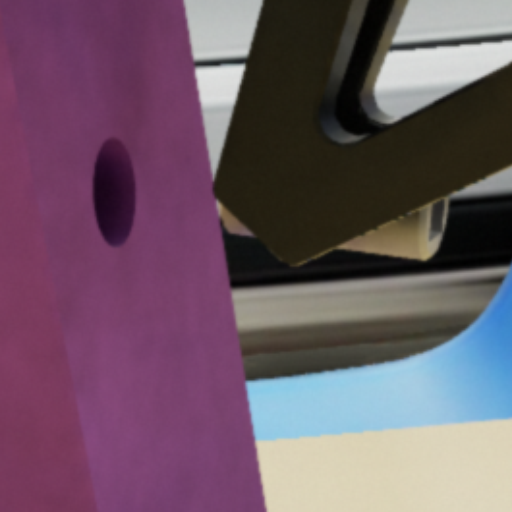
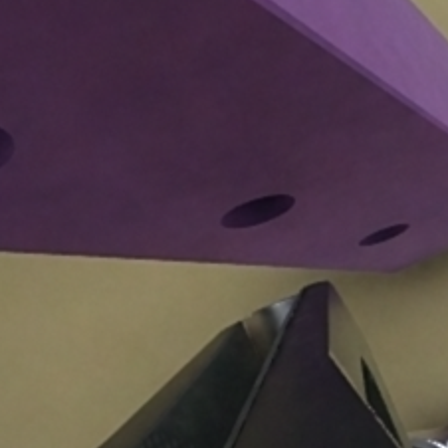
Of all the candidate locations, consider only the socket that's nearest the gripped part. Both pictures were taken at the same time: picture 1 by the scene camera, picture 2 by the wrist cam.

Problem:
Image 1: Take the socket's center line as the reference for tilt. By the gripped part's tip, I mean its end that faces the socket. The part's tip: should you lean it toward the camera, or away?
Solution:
away
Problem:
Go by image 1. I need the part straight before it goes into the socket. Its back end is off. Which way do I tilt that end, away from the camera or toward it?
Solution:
Toward the camera.
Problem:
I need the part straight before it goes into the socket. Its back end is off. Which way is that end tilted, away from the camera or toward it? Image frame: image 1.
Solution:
Away from the camera.
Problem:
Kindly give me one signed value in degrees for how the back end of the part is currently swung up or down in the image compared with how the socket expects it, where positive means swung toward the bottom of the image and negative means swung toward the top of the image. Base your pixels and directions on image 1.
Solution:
+9°
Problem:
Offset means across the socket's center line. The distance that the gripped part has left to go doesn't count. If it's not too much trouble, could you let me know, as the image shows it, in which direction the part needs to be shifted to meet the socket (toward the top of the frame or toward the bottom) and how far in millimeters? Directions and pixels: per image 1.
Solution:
Toward the bottom of the frame, 1 mm
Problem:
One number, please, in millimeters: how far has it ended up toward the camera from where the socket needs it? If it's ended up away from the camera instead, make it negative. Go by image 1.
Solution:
+2 mm
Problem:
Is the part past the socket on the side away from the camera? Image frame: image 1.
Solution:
No
